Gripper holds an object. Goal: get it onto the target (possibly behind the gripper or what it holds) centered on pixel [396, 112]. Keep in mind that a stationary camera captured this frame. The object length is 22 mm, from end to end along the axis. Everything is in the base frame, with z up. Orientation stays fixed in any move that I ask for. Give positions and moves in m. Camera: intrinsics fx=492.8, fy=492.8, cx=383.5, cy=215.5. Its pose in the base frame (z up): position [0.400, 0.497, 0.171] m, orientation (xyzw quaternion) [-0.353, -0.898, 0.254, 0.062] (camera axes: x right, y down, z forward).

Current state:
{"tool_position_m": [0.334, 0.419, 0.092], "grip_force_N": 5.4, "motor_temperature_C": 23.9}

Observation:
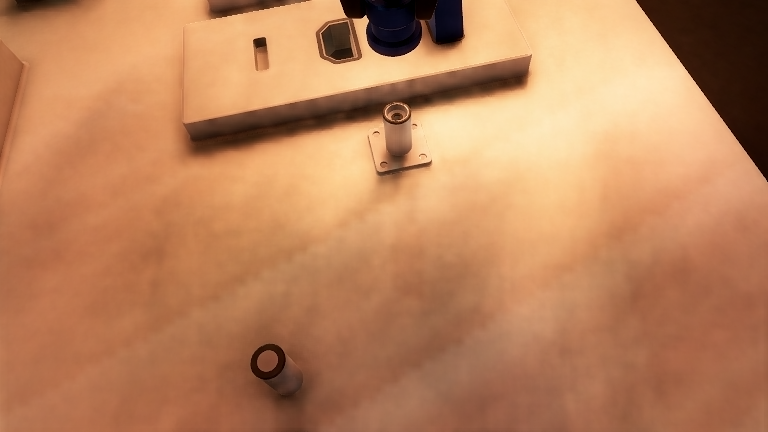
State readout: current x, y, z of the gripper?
[0.334, 0.419, 0.092]
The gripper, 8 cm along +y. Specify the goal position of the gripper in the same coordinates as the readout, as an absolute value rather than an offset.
[0.334, 0.499, 0.092]
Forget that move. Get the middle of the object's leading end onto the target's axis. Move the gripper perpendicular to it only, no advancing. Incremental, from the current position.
[0.006, 0.006, 0.000]
